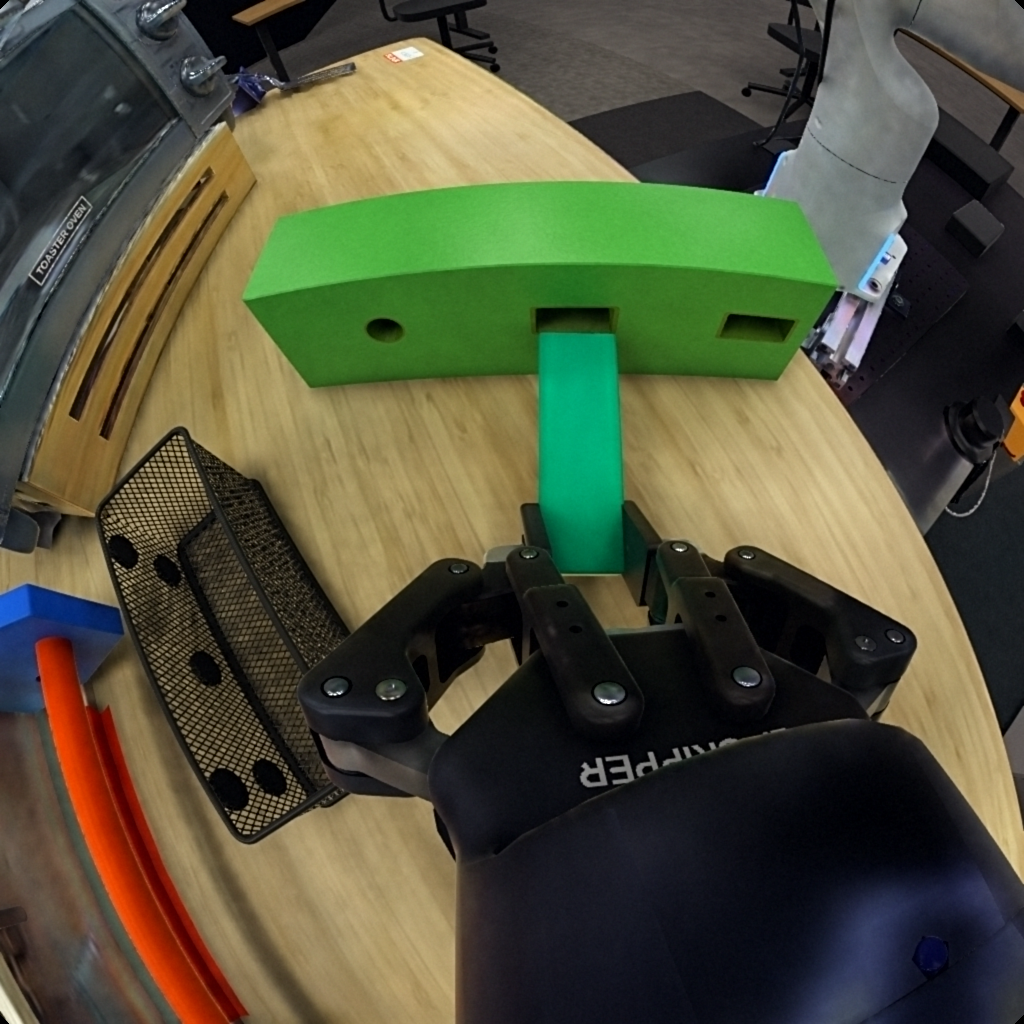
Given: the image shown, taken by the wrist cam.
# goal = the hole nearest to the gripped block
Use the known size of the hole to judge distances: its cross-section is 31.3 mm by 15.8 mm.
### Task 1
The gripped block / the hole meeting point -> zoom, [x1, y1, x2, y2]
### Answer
[430, 280, 770, 620]
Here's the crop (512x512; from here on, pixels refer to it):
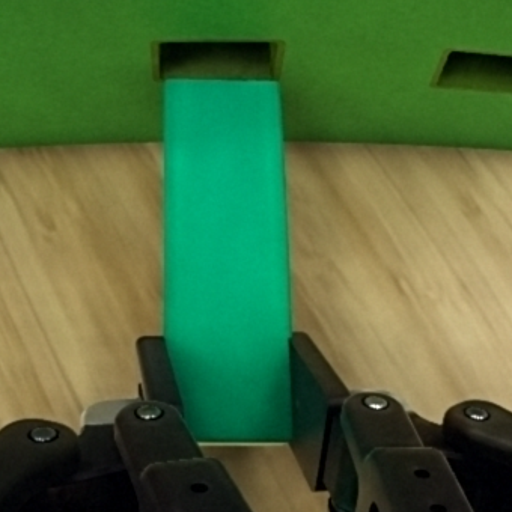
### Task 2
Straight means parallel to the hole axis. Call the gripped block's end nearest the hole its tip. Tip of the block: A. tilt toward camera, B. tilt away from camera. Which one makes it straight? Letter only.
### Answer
B
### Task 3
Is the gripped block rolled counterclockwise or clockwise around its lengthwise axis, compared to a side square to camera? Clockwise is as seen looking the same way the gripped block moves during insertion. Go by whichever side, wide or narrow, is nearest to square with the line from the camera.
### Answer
clockwise
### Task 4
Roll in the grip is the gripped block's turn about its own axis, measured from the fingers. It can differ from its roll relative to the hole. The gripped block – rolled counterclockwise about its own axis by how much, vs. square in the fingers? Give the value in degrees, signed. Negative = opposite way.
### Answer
6
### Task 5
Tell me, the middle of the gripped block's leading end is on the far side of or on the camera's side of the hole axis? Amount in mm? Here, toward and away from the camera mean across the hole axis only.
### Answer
far side, 1.9 mm
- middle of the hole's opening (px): (217, 61)
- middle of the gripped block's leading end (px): (220, 91)
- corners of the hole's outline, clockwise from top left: (157, 42), (278, 42), (273, 79), (159, 80)
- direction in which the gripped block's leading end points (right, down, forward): [0.02, -0.98, 0.18]
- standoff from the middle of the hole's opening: 9.1 mm
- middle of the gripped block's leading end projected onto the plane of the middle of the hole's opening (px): (218, 65)
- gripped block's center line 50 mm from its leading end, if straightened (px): (229, 263)
